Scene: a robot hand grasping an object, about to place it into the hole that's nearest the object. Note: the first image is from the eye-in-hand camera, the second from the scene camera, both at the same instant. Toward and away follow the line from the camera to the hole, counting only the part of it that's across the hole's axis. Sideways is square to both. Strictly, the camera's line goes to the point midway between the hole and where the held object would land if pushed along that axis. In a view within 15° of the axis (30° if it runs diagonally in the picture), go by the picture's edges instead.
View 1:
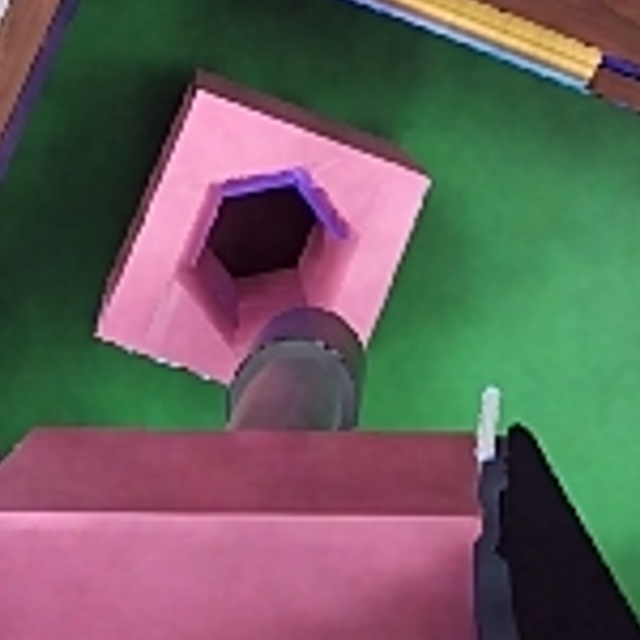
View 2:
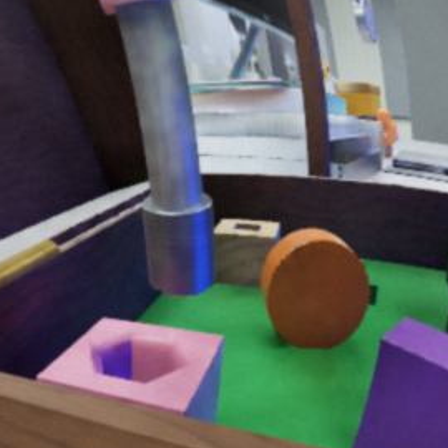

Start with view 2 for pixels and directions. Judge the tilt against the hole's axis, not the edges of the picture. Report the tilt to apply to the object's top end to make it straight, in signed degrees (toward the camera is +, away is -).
-9°
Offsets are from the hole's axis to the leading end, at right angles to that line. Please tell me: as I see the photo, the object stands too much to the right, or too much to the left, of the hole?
Too much to the right
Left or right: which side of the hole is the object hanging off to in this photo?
right
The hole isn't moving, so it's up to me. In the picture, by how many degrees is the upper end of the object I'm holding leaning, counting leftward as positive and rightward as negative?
2°
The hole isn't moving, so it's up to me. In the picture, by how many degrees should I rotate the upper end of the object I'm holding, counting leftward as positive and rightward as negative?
-2°
